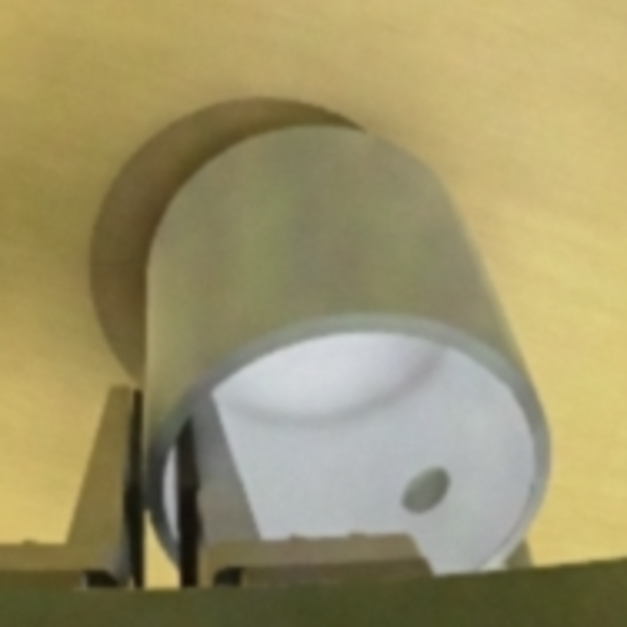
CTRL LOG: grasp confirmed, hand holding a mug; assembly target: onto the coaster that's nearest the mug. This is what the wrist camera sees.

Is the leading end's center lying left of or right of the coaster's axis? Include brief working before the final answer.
Leading end at (312, 281), coaster at (263, 276)
Gap along the axis ≈ 11.6 mm
Pushed straight on, it lands at (311, 270)
Its miss has a component of 47.8 px right
Scale that way ≈ 3.52 px/mm
Offset = 47.8 / 3.52 = 13.6 mm
So: right
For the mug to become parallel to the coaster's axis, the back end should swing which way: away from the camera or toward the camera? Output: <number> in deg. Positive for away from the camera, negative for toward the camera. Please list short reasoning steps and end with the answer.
Leading end at (312, 281)
50 mm back along its center line: (332, 382)
If it were straight, that would be at (320, 342)
The difference has a component of 42.2 px away from the camera
At about 4.25 px/mm, that's 42.2 / 4.25 = 9.9 mm
Its back end leans asin(9.9 / 50) = 11° that way, so its leading end points toward the camera
So: -11
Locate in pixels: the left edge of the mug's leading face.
(150, 290)
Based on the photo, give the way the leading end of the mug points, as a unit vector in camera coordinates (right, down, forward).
[0.03, -0.52, 0.85]
